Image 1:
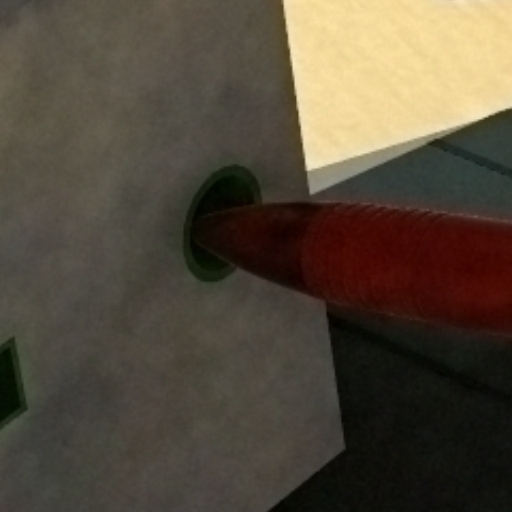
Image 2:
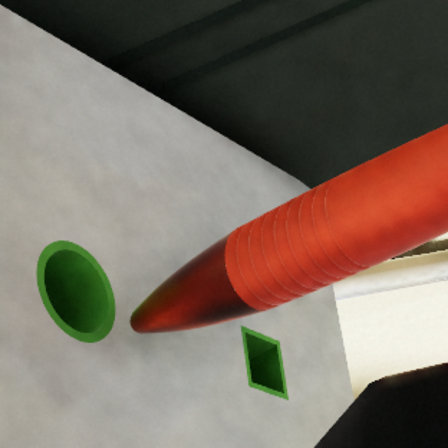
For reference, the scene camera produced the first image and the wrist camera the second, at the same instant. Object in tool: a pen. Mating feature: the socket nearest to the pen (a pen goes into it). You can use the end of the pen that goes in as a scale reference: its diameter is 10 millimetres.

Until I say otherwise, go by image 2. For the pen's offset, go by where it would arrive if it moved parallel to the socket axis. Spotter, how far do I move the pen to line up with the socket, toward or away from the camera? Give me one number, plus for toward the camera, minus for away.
+3.3 mm
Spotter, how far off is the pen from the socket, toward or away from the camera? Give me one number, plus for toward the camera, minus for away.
-3.3 mm
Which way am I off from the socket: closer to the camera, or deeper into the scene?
Deeper into the scene.
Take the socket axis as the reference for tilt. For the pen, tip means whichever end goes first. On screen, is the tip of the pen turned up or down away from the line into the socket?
up
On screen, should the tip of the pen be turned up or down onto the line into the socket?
down
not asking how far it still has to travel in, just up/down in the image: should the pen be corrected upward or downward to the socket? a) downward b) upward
b
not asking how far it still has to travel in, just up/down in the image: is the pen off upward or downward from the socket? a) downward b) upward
a
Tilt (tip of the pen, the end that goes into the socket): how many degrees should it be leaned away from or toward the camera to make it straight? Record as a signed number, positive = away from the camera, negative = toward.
-8°
